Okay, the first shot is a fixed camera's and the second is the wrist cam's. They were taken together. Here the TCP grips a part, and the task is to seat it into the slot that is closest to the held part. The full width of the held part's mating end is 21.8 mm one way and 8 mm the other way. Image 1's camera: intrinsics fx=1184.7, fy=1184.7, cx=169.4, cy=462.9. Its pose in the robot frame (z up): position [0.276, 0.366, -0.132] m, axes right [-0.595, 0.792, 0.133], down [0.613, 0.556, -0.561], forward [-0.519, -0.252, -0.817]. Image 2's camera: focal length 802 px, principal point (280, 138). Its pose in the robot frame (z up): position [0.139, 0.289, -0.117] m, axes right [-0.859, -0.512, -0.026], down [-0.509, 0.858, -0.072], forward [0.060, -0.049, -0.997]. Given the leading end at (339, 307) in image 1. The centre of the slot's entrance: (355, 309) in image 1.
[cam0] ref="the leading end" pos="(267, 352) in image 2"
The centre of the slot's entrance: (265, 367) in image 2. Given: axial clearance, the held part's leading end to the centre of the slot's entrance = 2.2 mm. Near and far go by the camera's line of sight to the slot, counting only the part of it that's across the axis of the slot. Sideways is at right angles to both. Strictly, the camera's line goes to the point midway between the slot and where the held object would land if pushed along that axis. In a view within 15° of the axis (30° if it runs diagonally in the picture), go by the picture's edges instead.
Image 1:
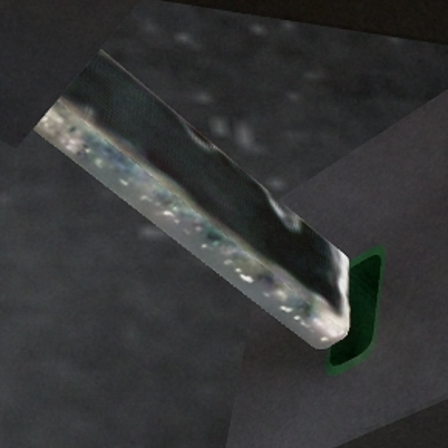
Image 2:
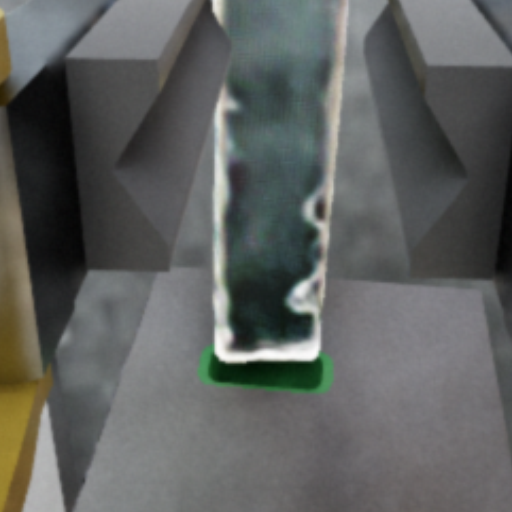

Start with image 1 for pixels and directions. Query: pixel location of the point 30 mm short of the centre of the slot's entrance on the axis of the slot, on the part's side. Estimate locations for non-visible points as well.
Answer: (238, 213)
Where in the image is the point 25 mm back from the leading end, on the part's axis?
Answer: (240, 227)
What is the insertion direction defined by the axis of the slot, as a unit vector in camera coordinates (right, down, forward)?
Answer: [0.73, 0.48, 0.48]
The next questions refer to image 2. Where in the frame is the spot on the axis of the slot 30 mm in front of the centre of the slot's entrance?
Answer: (267, 253)
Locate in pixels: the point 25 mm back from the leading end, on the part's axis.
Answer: (270, 257)
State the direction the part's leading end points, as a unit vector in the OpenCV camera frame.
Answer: [-0.03, 0.87, 0.49]
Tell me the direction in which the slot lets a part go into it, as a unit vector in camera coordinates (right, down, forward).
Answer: [-0.02, 0.86, 0.50]
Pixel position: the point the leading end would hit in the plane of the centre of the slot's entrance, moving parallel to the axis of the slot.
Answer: (266, 360)
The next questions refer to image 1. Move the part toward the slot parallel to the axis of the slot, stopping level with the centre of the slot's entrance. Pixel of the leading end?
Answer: (347, 313)
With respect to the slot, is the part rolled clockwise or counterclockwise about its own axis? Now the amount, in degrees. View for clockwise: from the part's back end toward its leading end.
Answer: 8° counterclockwise
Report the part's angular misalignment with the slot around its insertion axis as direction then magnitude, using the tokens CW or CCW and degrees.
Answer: CCW 8
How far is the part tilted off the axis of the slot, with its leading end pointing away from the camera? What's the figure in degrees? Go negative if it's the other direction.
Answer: -1
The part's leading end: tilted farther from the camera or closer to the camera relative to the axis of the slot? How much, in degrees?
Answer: 1° closer
